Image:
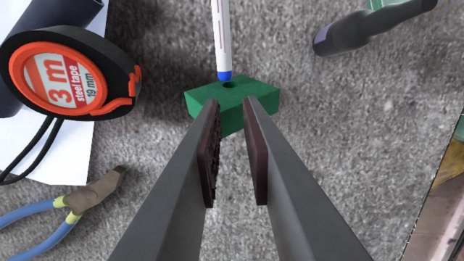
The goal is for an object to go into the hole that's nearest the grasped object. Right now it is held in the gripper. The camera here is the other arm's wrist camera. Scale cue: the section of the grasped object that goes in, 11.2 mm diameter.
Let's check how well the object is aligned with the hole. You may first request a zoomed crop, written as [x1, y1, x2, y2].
[170, 20, 270, 120]
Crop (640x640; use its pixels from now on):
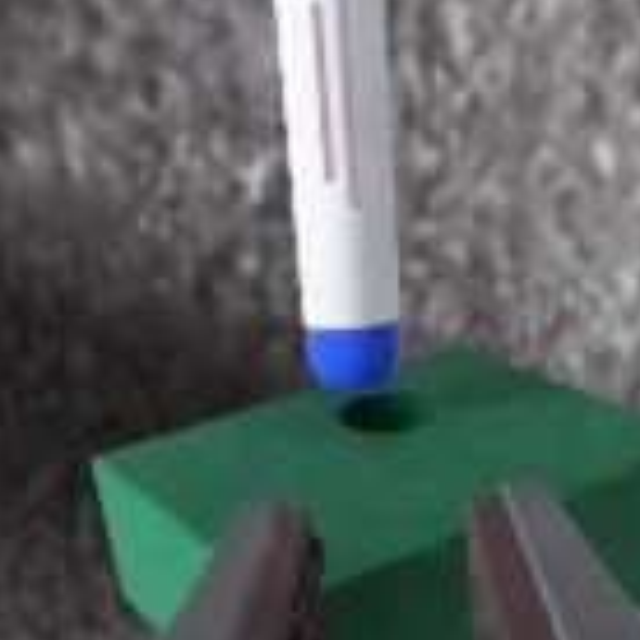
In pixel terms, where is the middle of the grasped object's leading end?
(357, 394)
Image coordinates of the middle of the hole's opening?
(391, 411)
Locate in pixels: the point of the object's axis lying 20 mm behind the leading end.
(344, 217)
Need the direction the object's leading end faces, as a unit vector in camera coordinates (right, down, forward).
[0.05, 0.89, 0.46]
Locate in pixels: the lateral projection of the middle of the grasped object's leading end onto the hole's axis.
(389, 389)
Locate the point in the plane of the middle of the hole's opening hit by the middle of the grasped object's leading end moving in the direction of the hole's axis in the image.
(359, 417)
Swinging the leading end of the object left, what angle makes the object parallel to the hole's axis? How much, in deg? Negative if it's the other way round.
-0.9
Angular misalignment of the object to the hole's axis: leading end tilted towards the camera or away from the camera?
Towards
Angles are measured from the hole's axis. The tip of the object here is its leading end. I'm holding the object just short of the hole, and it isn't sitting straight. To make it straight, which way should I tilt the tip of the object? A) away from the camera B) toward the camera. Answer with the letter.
A
